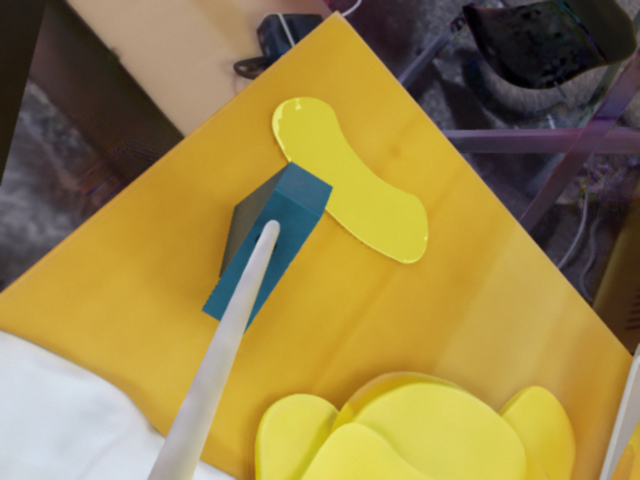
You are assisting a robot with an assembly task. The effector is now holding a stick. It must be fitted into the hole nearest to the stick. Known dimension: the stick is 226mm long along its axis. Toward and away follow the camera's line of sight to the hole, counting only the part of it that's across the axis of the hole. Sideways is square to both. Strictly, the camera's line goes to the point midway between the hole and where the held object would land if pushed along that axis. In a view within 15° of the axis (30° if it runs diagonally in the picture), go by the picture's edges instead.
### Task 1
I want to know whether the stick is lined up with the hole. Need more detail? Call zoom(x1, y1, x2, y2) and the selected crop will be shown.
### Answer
zoom(210, 150, 320, 260)
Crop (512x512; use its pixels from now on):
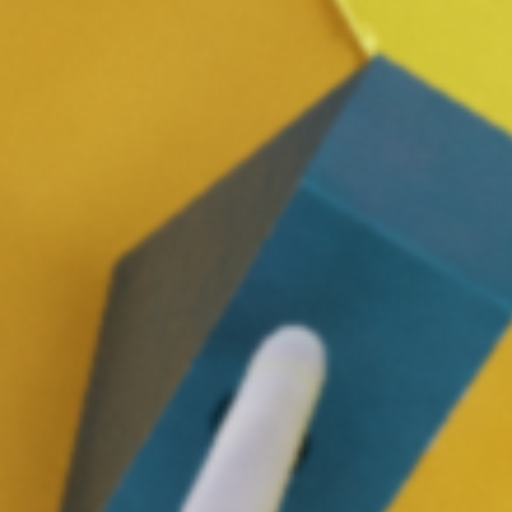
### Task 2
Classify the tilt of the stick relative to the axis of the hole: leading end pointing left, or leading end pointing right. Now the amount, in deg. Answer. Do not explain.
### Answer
3° left
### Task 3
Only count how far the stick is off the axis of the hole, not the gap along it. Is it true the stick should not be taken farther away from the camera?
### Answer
No
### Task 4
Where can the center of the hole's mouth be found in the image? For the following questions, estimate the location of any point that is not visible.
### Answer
(259, 435)
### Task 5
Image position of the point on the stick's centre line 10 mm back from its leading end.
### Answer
(272, 408)
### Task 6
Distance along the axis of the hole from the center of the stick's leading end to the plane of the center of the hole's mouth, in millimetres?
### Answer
2 mm
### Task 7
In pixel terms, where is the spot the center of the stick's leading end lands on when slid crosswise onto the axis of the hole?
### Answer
(252, 447)
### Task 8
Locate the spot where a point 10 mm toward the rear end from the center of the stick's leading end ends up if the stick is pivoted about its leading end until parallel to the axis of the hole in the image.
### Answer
(264, 407)
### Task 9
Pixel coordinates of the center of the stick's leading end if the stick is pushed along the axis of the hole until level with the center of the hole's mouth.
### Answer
(304, 335)
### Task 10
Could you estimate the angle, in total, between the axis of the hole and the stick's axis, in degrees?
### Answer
3
